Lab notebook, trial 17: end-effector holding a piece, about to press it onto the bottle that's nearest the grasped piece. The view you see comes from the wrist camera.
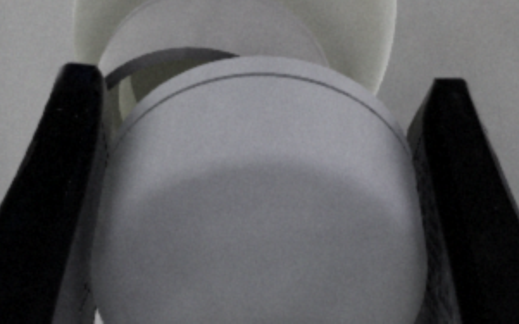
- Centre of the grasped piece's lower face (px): (260, 185)
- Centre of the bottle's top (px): (197, 162)
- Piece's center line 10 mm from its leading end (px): (260, 241)
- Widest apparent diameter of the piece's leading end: 309 px
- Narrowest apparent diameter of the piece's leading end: 244 px
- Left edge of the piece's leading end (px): (106, 165)
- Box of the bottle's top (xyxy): [70, 46, 324, 268]
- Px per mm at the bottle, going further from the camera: 6.6
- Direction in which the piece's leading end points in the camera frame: [-0.03, -0.44, 0.90]
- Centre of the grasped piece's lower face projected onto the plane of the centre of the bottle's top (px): (263, 166)
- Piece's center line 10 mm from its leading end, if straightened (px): (252, 234)
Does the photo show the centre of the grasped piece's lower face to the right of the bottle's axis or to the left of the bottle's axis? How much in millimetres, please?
Right, 8.5 mm
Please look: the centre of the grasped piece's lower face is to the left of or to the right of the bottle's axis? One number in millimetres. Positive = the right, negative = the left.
8.5
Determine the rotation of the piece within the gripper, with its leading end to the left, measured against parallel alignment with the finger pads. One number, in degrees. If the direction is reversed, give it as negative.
0
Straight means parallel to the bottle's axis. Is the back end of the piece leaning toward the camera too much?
No
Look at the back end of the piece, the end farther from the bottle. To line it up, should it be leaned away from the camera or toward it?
Toward it
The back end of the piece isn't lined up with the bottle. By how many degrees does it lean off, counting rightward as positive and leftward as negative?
+6°
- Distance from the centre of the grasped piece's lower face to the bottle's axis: 8.6 mm
